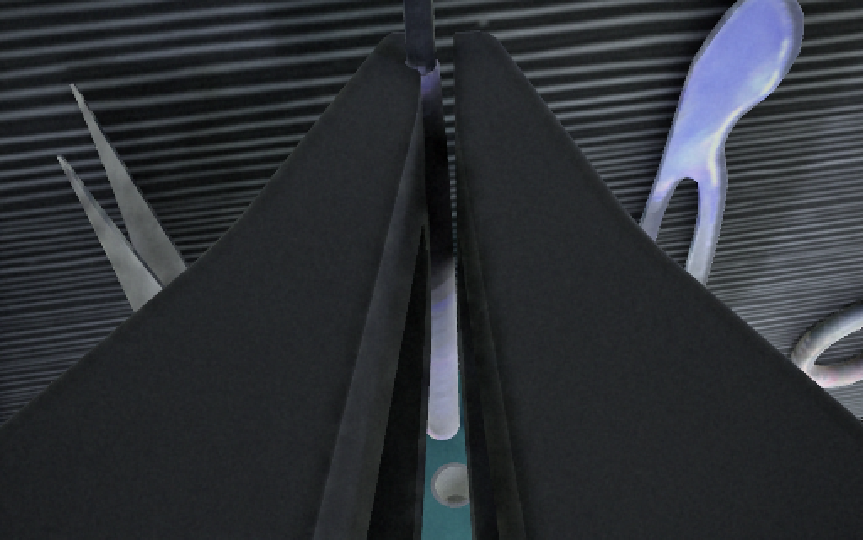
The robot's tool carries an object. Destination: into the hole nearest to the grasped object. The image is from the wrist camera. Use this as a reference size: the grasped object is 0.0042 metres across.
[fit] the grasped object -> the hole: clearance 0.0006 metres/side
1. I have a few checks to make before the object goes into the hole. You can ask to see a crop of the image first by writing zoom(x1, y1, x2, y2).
zoom(260, 140, 660, 540)
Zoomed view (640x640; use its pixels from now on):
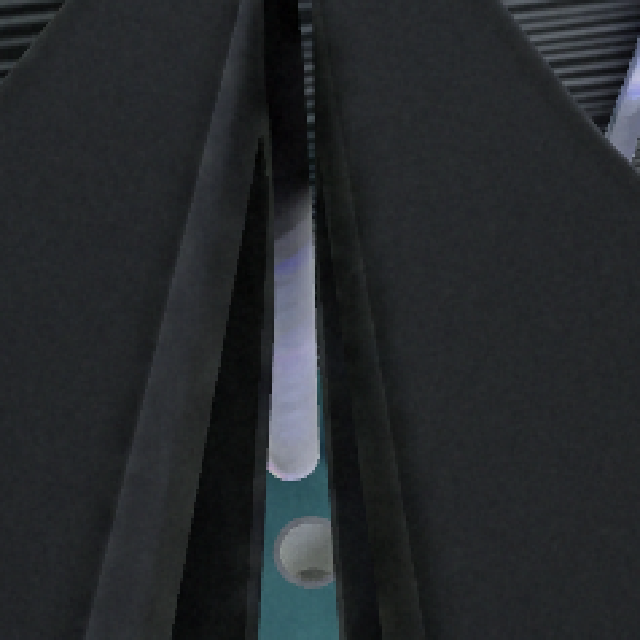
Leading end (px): [291, 457]
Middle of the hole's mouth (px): [310, 551]
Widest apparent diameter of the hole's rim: 61 px
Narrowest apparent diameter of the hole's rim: 58 px
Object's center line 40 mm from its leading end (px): [270, 102]
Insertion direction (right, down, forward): [0.04, 0.61, 0.79]
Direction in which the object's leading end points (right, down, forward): [0.04, 0.60, 0.80]
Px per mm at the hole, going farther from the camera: 10.7
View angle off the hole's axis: 23 degrees
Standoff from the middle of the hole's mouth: 22 mm
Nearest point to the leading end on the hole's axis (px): [305, 432]
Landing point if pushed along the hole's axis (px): [299, 574]

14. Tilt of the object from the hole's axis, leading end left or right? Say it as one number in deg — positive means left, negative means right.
0

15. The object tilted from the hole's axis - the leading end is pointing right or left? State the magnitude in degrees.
0 degrees

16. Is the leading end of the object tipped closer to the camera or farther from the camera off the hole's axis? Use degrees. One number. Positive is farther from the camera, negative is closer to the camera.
+1

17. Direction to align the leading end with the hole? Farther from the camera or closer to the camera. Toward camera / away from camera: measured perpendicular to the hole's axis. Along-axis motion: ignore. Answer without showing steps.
Farther

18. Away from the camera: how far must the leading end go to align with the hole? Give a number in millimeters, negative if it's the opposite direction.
+2

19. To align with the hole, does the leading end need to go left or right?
Right
